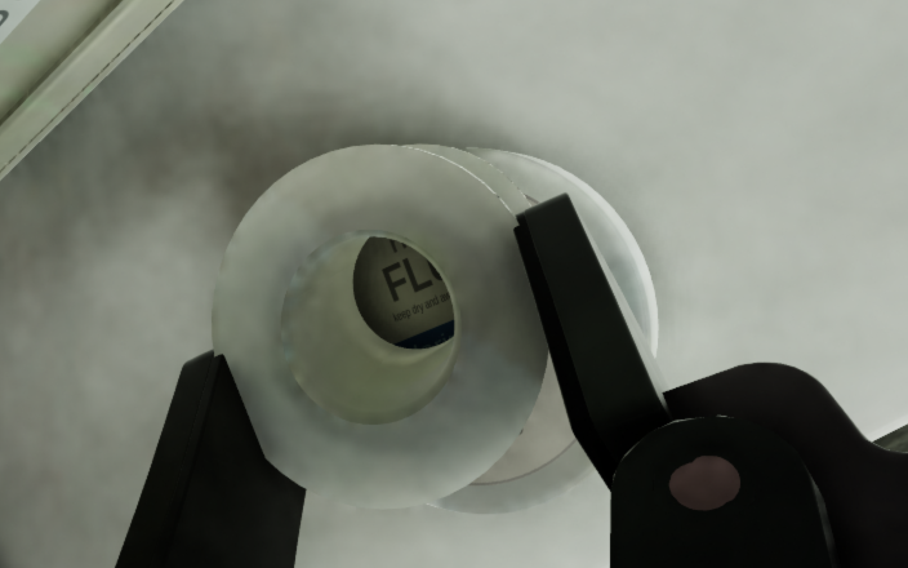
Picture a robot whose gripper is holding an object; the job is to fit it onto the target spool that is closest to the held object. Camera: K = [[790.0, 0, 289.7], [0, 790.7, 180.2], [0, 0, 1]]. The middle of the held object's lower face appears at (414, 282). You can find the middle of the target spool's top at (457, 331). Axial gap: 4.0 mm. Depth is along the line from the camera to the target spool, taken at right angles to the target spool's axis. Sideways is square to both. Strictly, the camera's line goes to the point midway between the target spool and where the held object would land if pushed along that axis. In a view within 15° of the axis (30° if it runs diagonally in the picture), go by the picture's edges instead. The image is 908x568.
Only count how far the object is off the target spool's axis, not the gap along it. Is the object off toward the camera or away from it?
away
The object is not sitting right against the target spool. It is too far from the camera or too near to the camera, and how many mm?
Too far from the camera, by 0.9 mm.
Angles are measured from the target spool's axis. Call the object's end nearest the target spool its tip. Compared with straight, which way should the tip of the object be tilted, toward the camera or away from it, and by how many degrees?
Toward the camera, 6°
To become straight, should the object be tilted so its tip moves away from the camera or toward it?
It should be tilted so its tip moves toward the camera.
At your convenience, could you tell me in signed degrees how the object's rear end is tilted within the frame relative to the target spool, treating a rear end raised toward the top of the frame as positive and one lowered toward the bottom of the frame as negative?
-4°
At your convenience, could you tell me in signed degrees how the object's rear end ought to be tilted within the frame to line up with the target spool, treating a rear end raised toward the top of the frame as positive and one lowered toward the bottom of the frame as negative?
+4°
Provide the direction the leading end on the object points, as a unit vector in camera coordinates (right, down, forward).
[0.35, -0.02, 0.94]
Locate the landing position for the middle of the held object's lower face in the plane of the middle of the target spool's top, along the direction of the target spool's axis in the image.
(422, 279)
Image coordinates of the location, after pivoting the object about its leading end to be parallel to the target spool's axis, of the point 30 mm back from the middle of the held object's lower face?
(337, 312)
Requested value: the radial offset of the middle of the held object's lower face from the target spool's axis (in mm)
9.9 mm
